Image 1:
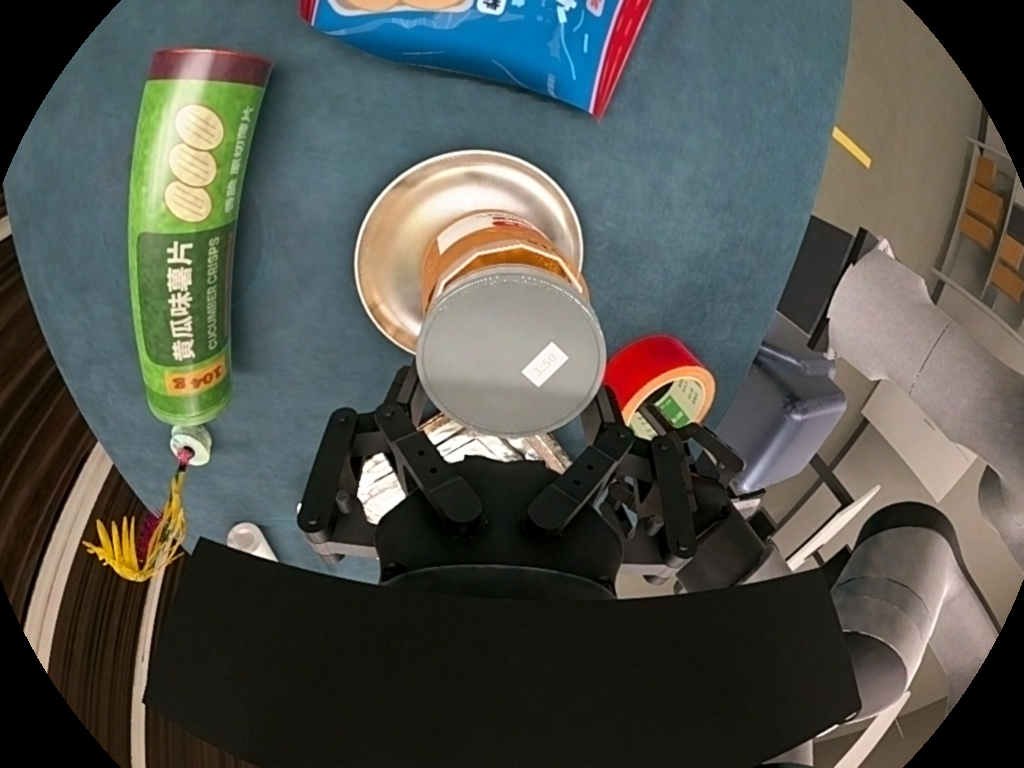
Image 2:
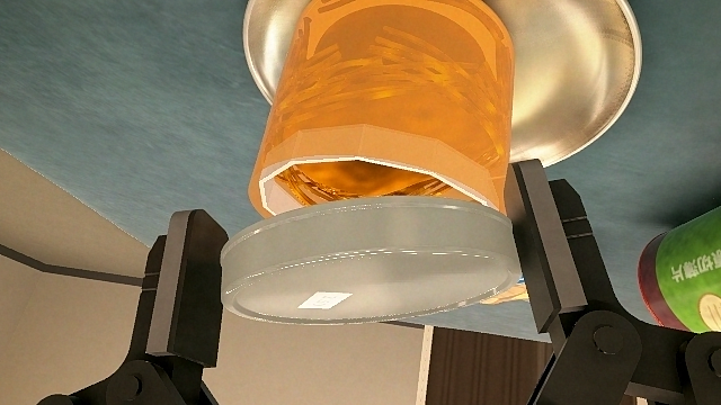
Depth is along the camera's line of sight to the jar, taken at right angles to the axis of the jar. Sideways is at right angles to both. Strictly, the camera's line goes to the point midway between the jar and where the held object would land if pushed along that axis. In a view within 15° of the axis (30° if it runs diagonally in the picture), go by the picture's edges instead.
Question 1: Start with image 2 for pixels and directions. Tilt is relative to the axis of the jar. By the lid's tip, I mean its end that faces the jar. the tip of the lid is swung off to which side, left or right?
left
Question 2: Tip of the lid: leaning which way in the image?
Left
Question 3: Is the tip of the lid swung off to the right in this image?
No.
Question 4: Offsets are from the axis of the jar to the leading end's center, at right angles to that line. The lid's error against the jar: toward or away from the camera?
Toward
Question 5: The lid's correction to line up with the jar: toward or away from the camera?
Away
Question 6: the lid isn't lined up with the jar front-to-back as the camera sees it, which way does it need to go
back, away from the camera
